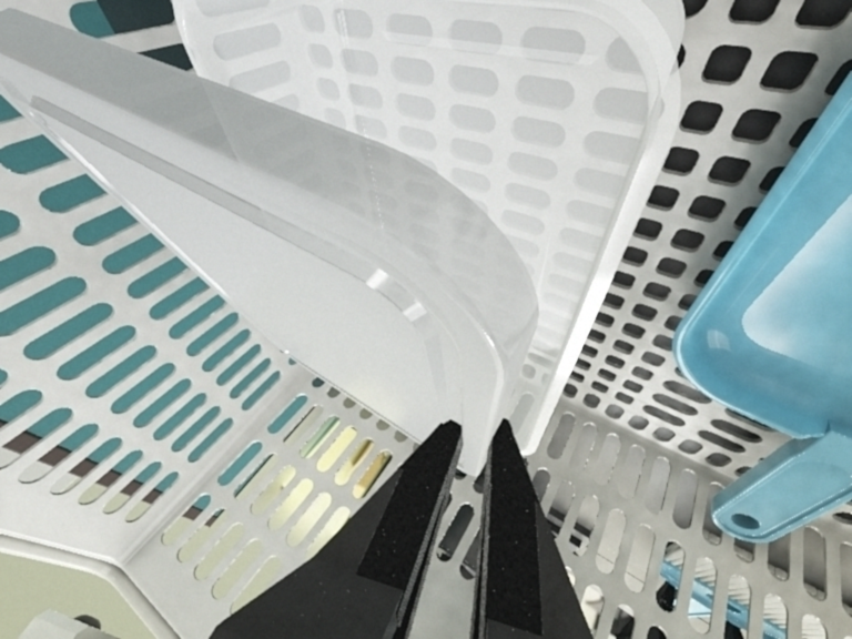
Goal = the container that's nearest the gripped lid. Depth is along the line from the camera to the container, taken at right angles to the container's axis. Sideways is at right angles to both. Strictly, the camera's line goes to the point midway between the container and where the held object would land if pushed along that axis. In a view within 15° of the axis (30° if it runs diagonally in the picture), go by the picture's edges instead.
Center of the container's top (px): x=394, y=290
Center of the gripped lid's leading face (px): x=332, y=324
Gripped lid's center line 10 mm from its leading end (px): x=317, y=343
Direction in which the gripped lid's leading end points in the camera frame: [0.54, -0.76, 0.35]
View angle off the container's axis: 59°
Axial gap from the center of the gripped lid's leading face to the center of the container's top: 22.3 mm
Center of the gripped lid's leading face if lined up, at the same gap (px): x=359, y=328
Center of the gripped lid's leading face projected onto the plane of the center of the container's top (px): x=366, y=289
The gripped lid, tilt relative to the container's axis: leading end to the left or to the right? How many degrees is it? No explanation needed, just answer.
5° left
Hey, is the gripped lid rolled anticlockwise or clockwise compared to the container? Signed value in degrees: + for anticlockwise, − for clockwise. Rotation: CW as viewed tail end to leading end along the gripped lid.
-5
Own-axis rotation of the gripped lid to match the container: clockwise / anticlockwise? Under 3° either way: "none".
Anticlockwise
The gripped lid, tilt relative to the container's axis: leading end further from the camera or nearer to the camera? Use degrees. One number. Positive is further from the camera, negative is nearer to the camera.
-9
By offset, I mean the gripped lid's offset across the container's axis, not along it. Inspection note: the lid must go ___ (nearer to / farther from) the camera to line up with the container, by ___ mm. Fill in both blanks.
Nearer to, 15.6 mm
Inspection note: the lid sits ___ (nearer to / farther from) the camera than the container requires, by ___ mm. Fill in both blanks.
Farther from, 15.6 mm
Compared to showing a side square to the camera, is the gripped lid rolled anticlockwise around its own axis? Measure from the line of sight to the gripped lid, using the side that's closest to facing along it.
Yes
